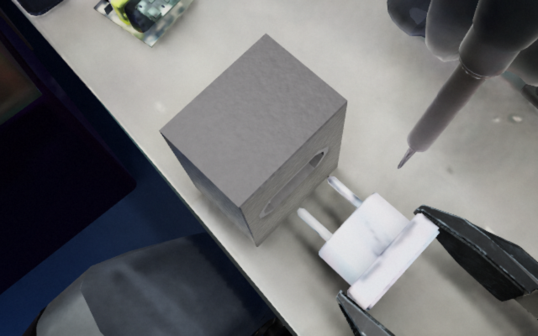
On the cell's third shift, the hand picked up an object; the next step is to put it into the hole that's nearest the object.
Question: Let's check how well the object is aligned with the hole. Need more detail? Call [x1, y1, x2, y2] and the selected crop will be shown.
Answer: [190, 76, 450, 336]
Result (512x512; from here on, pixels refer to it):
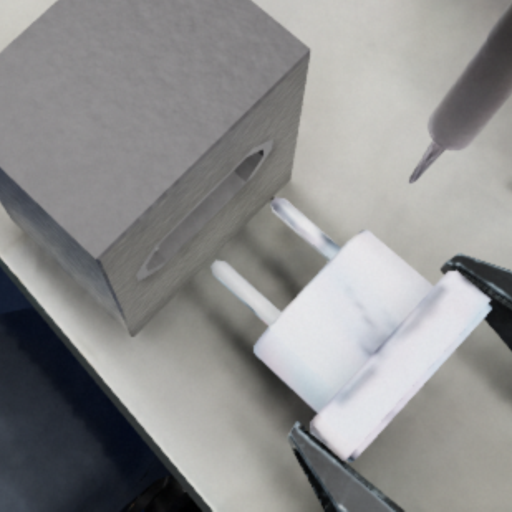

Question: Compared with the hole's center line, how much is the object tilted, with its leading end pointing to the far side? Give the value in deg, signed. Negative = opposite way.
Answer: -0.2

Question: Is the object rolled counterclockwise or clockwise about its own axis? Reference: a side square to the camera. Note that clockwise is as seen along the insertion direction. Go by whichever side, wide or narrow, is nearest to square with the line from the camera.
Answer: Clockwise

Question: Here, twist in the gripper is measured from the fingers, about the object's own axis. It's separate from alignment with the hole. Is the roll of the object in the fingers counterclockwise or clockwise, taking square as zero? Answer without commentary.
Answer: Counterclockwise

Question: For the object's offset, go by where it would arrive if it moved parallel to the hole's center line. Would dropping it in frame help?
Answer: Yes

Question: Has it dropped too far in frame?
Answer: No

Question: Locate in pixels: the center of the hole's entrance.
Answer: [206, 209]

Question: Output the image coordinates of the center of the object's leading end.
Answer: [243, 231]

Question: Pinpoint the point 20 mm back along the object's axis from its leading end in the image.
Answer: [313, 294]

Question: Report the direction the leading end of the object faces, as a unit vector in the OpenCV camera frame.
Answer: [-0.71, -0.65, 0.27]

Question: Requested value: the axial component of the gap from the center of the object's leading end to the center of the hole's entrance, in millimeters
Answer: 9.4

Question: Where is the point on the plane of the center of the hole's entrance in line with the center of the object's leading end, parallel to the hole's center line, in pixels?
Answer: [212, 203]

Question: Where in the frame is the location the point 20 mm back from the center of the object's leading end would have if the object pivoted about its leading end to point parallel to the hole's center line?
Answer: [312, 294]
